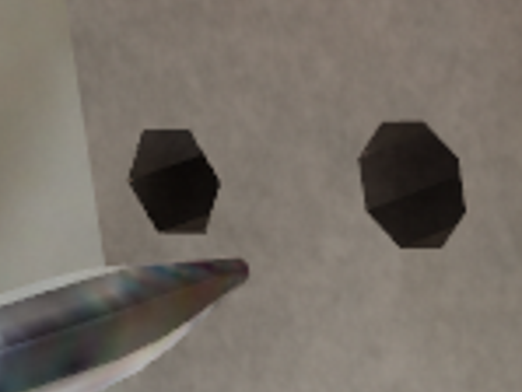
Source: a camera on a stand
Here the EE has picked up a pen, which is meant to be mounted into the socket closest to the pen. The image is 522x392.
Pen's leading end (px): (243, 268)
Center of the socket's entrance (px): (411, 184)
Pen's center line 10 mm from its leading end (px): (146, 305)
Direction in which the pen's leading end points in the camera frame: [0.61, -0.22, 0.76]
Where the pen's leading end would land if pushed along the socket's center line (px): (374, 217)
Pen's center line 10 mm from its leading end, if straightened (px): (146, 306)
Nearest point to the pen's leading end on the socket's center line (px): (281, 234)
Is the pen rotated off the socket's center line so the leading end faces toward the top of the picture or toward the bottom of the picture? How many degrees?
0 degrees
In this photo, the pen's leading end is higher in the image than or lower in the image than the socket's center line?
Lower
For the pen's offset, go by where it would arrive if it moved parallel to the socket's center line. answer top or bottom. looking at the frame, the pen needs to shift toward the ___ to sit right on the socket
top
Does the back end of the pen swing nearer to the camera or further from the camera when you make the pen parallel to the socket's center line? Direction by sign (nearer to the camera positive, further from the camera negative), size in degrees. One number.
0
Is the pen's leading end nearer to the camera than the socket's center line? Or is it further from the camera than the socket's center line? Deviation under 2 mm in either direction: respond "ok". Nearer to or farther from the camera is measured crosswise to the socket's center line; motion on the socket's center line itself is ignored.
Further
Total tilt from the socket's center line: 0 degrees
